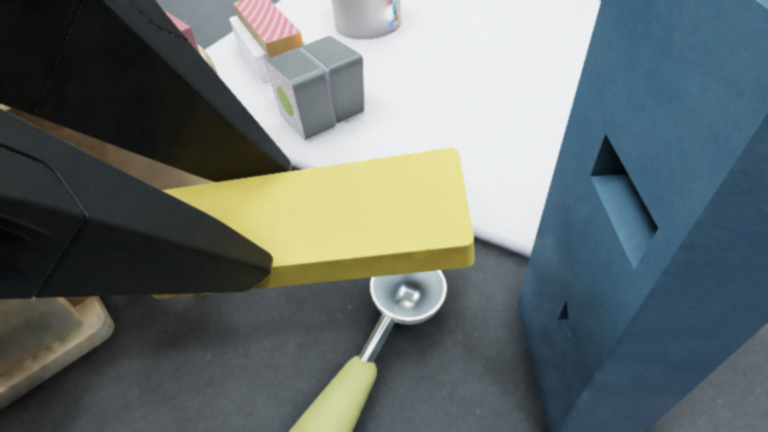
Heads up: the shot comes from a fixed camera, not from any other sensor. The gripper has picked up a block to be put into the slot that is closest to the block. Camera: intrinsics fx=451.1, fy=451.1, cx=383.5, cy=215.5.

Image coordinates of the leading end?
(467, 204)
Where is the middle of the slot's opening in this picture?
(619, 198)
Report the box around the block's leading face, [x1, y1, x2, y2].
[459, 146, 476, 266]
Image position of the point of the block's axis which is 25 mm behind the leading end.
(354, 219)
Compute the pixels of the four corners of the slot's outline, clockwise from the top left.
(605, 133), (658, 228), (634, 270), (590, 176)
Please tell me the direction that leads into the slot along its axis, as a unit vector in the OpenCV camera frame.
[1.00, -0.06, -0.04]
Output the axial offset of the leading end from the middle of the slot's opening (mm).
31.8
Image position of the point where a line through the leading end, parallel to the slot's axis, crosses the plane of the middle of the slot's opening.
(619, 196)
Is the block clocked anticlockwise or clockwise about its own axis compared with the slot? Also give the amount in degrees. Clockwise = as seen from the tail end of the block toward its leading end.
10° clockwise
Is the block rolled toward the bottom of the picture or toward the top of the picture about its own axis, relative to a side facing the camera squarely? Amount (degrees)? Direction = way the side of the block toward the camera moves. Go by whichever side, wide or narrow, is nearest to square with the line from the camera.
33° up
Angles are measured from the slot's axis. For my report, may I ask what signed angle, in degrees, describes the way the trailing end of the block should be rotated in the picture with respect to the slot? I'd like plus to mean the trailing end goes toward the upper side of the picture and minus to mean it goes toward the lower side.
+4°
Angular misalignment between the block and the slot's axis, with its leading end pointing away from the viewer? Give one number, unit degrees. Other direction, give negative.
-6
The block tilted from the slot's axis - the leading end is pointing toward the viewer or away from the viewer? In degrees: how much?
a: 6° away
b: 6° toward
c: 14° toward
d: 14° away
b
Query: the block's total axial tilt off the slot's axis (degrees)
7
